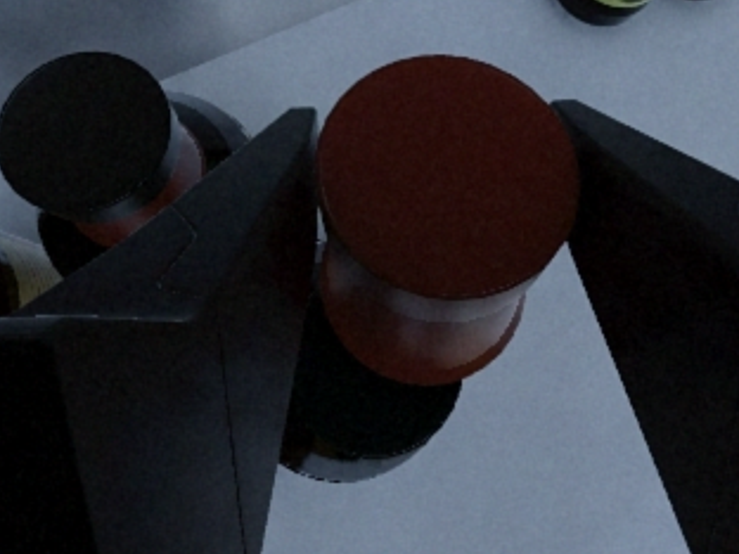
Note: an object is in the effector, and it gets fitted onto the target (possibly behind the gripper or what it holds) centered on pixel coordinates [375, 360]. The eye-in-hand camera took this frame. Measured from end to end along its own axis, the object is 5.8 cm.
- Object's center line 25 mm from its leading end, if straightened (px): (450, 263)
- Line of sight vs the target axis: 6.8°
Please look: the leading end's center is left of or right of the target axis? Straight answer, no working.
Right
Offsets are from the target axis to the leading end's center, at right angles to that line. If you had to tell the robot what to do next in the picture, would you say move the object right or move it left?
I'd say move it left.
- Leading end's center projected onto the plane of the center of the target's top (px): (418, 276)
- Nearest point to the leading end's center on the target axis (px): (379, 361)
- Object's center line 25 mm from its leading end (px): (433, 239)
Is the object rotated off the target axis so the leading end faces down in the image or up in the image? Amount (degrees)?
8.4° down
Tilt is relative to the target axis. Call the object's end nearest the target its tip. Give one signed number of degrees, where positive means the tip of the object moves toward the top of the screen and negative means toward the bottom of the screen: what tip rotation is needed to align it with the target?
8.4
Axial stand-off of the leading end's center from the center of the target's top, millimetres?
Can't tell exactly from nearly end-on: probably 0 to 11 mm. A side view would settle it.
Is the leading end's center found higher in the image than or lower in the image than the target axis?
Higher
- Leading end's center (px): (422, 274)
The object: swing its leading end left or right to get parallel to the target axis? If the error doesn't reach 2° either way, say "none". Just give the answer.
Left
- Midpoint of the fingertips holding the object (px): (419, 136)
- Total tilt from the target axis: 10.3°
